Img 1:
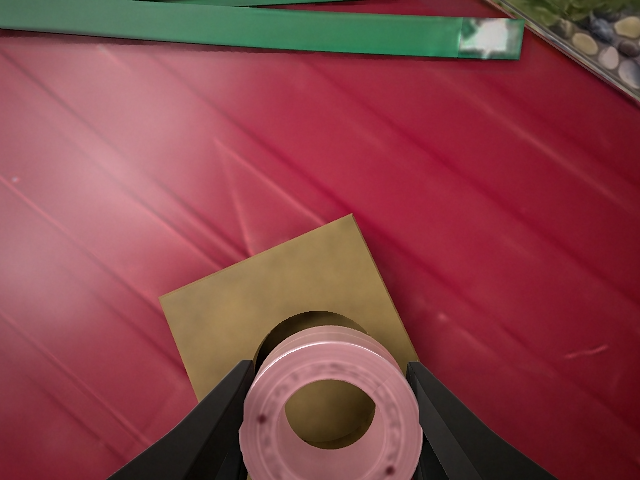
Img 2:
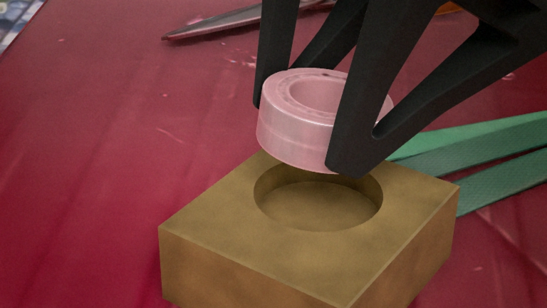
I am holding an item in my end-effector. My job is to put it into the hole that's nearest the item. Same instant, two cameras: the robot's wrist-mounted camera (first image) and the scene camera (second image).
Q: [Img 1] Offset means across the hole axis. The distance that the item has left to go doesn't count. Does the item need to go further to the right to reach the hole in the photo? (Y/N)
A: N
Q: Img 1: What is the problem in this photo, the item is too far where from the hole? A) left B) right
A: B
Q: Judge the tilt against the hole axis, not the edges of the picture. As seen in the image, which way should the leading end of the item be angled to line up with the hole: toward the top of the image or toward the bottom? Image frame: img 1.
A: bottom
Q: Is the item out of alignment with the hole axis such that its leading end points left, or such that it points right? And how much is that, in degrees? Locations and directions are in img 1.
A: Right, 1°
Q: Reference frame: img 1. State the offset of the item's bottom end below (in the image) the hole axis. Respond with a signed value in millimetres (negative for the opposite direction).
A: 2.1
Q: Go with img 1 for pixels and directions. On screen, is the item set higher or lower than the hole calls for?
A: lower
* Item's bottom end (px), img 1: (329, 403)
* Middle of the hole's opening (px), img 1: (318, 380)
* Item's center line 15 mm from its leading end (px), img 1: (330, 430)
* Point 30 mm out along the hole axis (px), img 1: (317, 408)
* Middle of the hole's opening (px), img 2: (318, 192)
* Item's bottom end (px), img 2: (319, 141)
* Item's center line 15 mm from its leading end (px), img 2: (327, 99)
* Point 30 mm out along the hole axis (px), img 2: (321, 112)
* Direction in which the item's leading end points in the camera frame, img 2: [-0.13, 0.87, 0.48]
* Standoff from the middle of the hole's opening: 17.3 mm
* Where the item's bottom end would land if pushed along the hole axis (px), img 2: (317, 186)
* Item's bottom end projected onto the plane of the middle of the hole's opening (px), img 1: (328, 387)
